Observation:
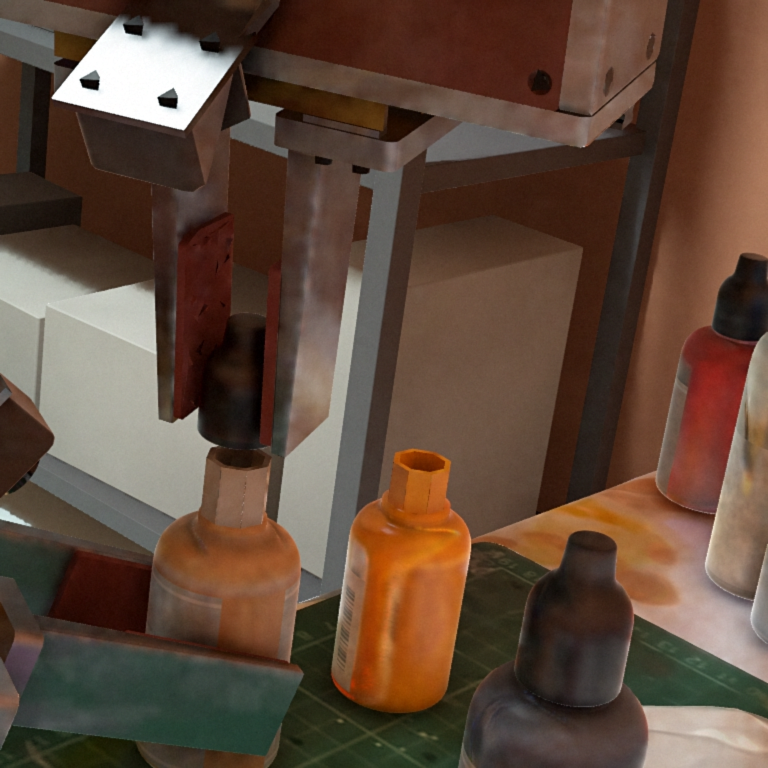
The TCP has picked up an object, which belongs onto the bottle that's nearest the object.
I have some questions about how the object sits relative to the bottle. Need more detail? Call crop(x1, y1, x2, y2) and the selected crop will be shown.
crop(120, 290, 360, 530)
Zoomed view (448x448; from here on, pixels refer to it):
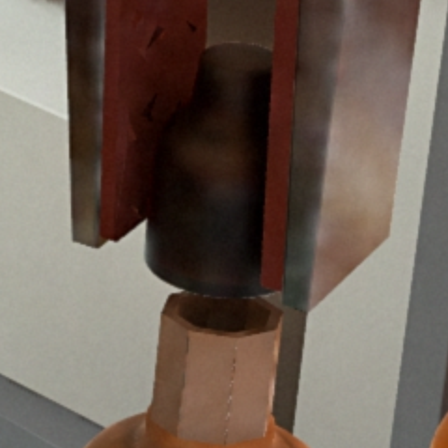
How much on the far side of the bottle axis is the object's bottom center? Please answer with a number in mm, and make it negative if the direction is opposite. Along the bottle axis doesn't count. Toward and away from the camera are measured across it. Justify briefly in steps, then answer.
Bottom at (224, 263), bottle at (222, 311)
Gap along the axis ≈ 4.9 mm
Pushed straight on, it lands at (220, 300)
Its miss has a component of 10.6 px further from the camera
Scale that way ≈ 3.39 px/mm
Offset = 10.6 / 3.39 = 3.1 mm
Answer: 3.1
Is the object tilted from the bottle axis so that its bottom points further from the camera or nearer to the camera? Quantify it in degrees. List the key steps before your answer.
If it were straight, the object would be seen about 67° from end-on
It's seen about 64° from end-on
Its back end leans 67 - 64 = 3° nearer to the camera, so its bottom points further from the camera
Answer: Further, 3°
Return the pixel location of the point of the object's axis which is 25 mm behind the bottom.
(240, 73)
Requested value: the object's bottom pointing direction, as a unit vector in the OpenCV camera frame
[-0.11, 0.90, 0.41]
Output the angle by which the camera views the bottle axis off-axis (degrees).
66°
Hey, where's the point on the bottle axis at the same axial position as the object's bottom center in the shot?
(226, 274)
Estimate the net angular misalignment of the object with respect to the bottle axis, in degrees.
3°
